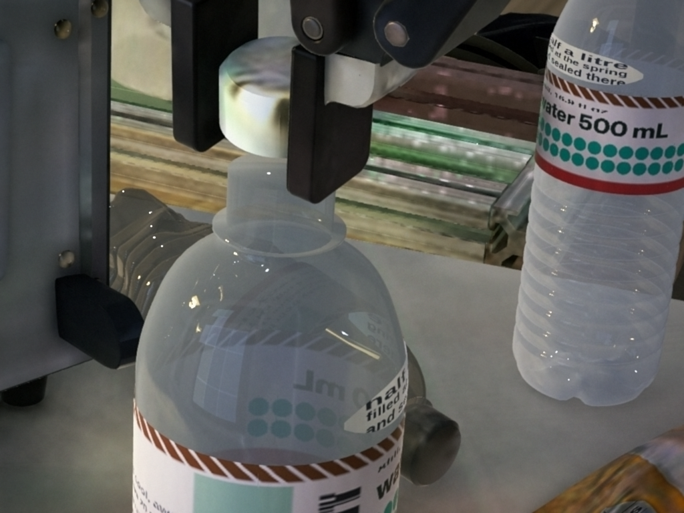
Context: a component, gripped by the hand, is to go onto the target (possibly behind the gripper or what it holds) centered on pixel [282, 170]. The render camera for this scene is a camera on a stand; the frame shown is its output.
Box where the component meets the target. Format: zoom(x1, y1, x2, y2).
zoom(160, 30, 370, 240)
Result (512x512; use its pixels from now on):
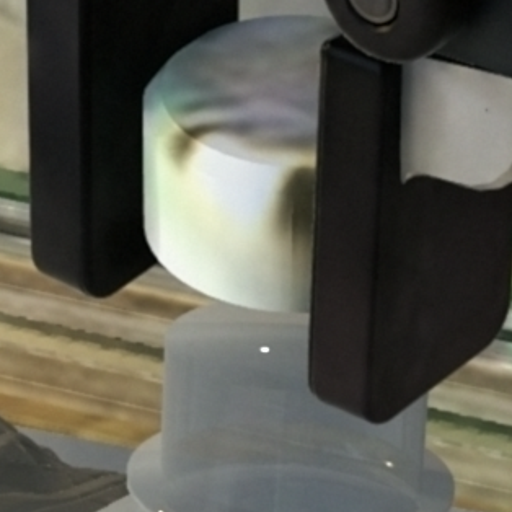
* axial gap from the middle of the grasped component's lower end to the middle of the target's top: 11.4 mm
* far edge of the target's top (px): (301, 295)
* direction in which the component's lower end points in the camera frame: [-0.04, 0.77, 0.64]
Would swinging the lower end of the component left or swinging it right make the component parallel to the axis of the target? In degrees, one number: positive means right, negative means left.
-1
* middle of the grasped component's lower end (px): (297, 222)
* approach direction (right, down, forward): [-0.07, 0.91, 0.41]
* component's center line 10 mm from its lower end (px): (299, 128)
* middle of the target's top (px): (298, 343)
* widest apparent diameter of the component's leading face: 304 px
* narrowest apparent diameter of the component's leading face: 174 px
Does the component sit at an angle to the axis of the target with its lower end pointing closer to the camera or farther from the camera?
farther
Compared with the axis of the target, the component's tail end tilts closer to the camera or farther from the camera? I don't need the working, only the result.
closer
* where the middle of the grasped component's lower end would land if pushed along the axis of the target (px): (290, 342)
